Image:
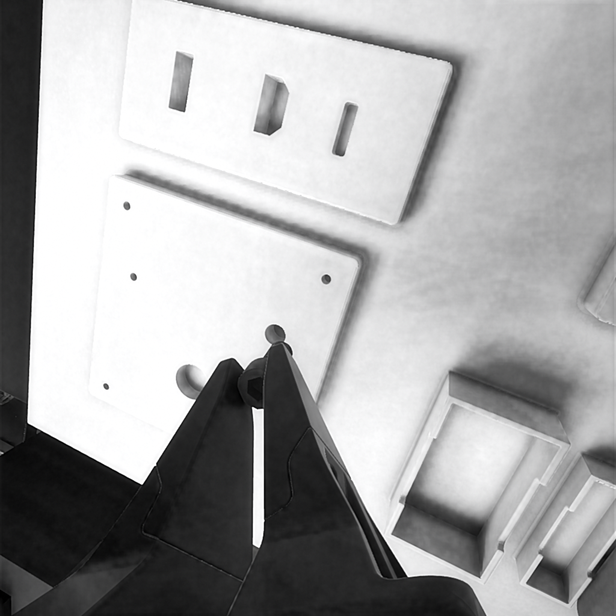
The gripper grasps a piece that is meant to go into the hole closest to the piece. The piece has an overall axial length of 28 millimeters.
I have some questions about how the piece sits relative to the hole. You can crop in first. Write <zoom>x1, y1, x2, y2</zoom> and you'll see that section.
<zoom>220, 290, 400, 470</zoom>
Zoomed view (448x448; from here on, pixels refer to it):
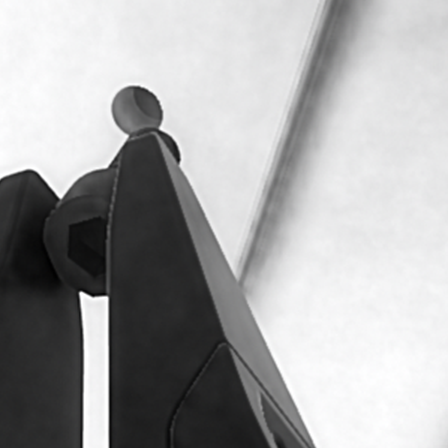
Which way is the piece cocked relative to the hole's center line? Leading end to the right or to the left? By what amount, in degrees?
10° left
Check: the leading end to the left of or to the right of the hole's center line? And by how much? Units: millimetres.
12 mm right
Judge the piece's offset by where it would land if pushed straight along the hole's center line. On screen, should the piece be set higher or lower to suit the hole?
lower
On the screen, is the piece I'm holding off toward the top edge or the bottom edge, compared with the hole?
top
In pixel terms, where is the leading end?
[151, 154]
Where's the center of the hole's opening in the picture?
[136, 112]
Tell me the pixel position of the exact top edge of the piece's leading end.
[151, 125]
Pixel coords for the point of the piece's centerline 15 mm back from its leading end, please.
[125, 198]
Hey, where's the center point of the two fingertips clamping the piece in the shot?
[91, 182]
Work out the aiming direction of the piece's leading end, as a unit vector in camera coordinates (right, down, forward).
[0.15, -0.26, 0.95]
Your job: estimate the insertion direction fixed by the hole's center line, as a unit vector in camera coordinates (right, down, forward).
[0.32, -0.26, 0.91]
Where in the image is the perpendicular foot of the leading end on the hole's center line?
[74, 162]
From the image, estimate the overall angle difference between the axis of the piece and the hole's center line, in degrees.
10
